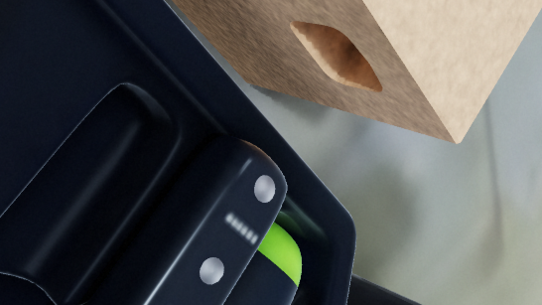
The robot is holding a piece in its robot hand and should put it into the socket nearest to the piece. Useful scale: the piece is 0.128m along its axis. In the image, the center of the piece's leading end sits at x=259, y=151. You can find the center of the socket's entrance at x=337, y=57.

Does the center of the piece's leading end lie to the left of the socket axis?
yes

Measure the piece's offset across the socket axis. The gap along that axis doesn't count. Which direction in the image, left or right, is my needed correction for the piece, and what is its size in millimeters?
Right, 1.9 mm

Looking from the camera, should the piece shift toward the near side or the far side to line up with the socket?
Near side

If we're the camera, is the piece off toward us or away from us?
away from us

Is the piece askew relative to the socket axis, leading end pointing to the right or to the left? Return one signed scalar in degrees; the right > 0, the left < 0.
-1
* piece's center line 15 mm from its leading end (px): x=207, y=229
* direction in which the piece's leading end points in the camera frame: [0.56, -0.80, 0.22]
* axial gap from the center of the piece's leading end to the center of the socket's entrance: 20.1 mm
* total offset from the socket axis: 3.1 mm
